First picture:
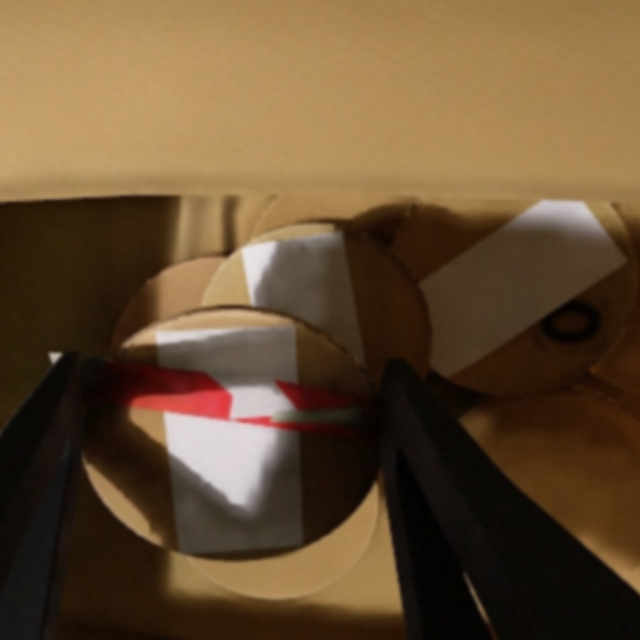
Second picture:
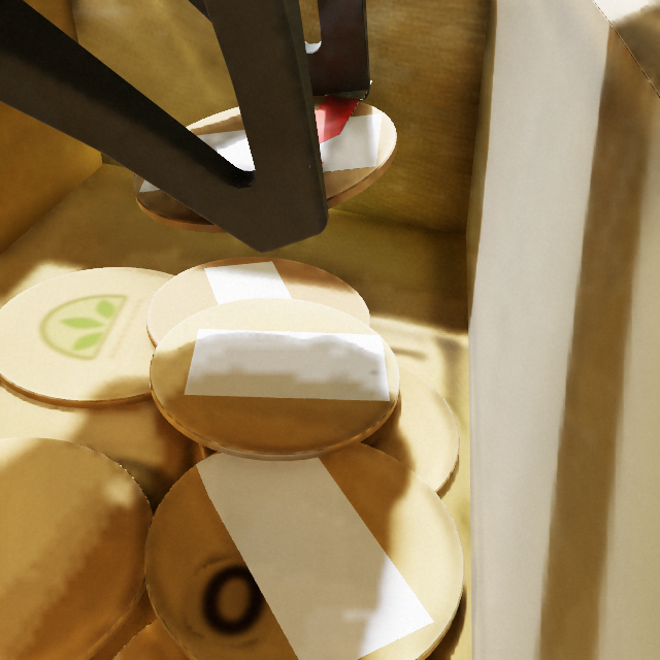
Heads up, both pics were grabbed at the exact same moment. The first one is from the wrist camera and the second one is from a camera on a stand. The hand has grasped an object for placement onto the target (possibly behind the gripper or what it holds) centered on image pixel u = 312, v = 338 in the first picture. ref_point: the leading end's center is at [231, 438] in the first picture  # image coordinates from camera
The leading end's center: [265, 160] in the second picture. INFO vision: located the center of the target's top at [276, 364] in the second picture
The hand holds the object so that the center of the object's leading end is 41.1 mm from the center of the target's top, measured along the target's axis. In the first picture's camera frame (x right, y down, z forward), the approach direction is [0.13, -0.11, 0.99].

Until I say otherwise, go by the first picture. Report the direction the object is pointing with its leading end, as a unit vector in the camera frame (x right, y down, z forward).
[0.03, -0.34, 0.94]
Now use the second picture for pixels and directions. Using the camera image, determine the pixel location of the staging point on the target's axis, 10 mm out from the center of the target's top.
[278, 328]
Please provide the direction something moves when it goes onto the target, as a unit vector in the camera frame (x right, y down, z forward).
[-0.08, 0.81, 0.58]
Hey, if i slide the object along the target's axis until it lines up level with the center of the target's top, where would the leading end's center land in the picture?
[260, 320]
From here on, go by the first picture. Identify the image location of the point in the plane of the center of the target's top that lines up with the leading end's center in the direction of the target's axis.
[245, 365]
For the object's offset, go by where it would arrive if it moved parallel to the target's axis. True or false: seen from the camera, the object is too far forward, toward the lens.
False
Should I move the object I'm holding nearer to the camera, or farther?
I should move it nearer.
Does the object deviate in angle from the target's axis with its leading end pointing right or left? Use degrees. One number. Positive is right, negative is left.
-6
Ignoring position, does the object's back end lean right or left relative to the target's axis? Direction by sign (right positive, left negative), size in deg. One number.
6
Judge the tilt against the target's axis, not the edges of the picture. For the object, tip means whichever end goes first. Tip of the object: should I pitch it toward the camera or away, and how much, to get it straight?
Away, 13°
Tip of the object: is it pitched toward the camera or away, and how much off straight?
Toward, 13°
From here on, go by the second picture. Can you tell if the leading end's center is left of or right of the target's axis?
left
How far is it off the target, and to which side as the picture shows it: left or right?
4.2 mm to the left
